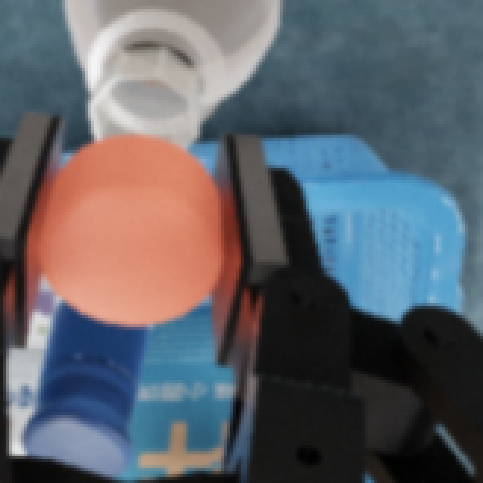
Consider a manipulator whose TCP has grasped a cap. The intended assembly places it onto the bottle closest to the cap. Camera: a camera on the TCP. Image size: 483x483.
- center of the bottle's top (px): (143, 121)
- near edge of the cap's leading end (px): (150, 132)
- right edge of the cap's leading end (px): (216, 216)
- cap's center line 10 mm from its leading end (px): (132, 238)
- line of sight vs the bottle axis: 31 degrees
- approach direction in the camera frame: [0.08, -0.57, 0.82]
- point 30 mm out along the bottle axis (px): (125, 206)
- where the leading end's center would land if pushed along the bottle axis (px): (152, 113)
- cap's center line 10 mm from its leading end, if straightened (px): (128, 238)
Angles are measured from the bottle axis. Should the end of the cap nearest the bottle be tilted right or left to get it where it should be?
right
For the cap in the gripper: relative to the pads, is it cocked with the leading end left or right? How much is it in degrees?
1 degree right
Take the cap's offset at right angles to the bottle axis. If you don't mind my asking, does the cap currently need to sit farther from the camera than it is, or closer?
farther
